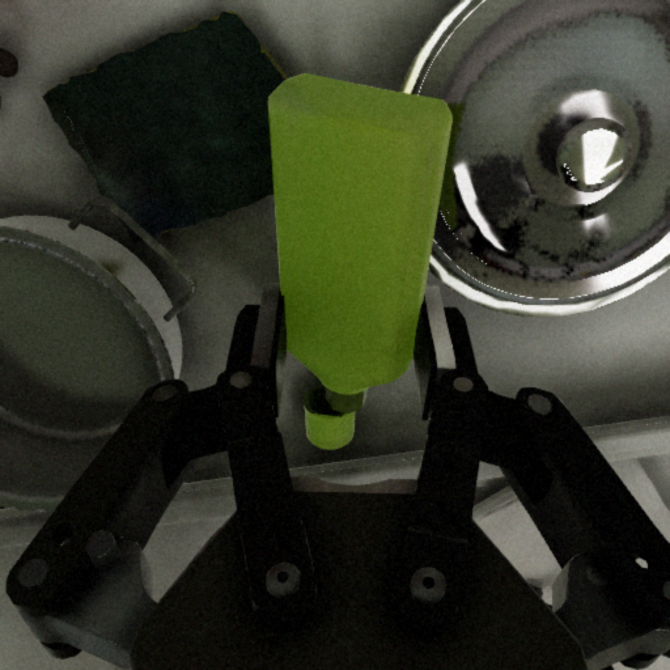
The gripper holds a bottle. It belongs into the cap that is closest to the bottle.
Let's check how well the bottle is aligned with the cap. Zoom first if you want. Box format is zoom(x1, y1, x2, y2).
zoom(260, 230, 440, 410)
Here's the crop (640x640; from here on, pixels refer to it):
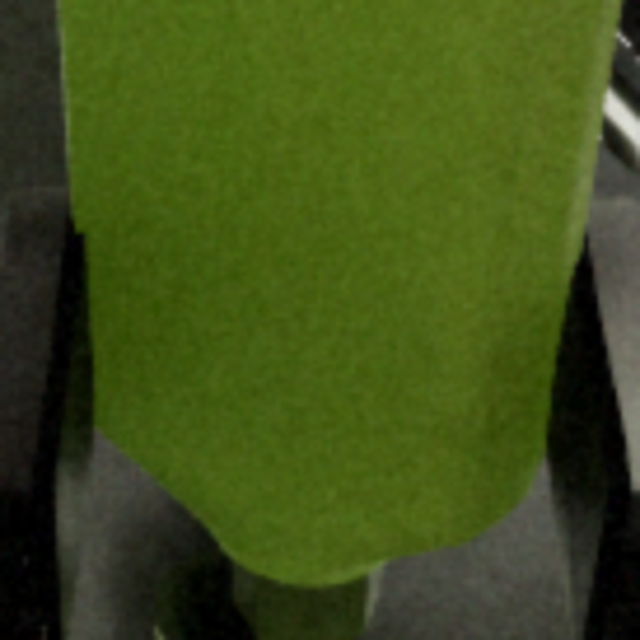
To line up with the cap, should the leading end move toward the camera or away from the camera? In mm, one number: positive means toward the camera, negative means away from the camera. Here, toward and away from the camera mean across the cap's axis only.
-3.2
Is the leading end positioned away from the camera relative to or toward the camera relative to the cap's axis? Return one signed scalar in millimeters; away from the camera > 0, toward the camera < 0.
-3.2
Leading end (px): (306, 595)
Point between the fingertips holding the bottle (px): (319, 249)
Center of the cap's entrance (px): (249, 605)
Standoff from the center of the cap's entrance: 4.3 mm
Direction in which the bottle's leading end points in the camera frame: [-0.01, 0.68, 0.73]
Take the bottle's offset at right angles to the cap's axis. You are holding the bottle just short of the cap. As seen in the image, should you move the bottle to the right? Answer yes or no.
No
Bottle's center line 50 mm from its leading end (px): (322, 230)
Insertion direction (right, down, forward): [0.00, 0.81, 0.59]
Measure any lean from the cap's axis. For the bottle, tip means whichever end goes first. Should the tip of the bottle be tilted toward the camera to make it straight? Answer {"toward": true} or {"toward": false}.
{"toward": true}
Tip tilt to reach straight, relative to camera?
11° toward the camera.
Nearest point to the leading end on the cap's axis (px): (248, 573)
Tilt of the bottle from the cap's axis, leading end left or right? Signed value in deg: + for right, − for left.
-1
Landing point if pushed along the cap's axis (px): (305, 627)
